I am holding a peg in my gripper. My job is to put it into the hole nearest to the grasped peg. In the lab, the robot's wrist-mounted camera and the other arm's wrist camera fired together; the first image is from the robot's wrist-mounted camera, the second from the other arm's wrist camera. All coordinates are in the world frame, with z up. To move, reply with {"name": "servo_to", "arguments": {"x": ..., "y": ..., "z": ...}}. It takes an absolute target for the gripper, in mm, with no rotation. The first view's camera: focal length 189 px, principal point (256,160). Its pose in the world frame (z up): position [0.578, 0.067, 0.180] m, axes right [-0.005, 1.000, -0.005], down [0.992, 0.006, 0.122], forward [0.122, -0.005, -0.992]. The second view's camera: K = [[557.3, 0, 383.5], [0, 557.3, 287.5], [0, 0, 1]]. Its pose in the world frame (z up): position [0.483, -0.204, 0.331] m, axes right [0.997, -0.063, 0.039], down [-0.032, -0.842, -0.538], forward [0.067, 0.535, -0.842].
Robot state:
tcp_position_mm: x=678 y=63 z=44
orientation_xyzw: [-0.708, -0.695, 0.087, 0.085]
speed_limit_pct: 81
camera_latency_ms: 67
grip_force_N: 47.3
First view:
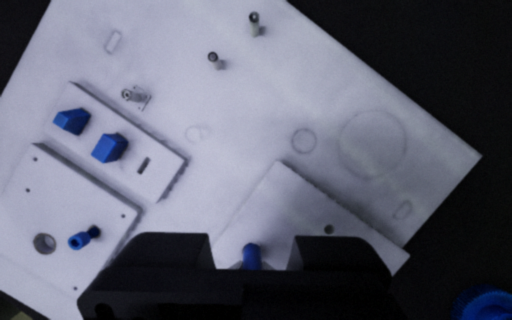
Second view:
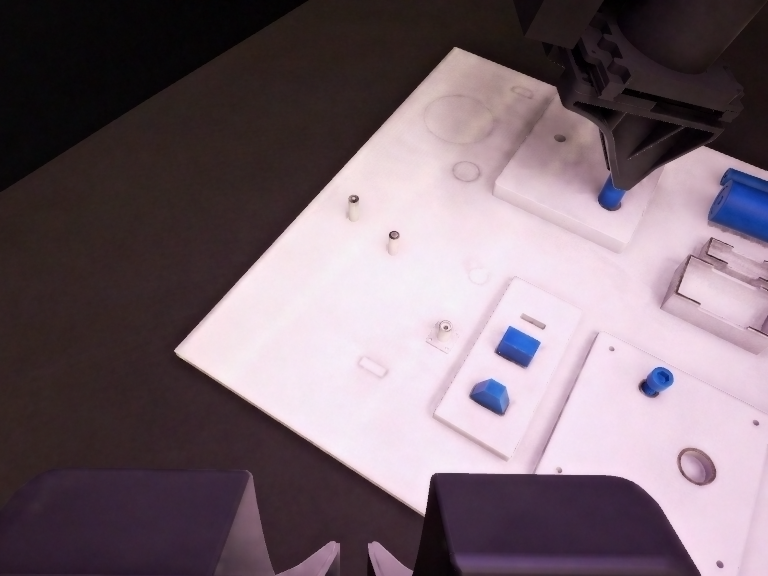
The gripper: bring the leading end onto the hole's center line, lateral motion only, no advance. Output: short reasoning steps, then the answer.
Now at x=678 y=63 z=44
Move by x=2 y=0 z=0
x: 678 + 2 = 680
y: 63 + 0 = 63
z: 44 + 0 = 44
=> {"name": "servo_to", "arguments": {"x": 680, "y": 63, "z": 44}}

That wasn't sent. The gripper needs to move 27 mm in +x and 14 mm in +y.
{"name": "servo_to", "arguments": {"x": 705, "y": 77, "z": 44}}

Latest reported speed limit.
81%
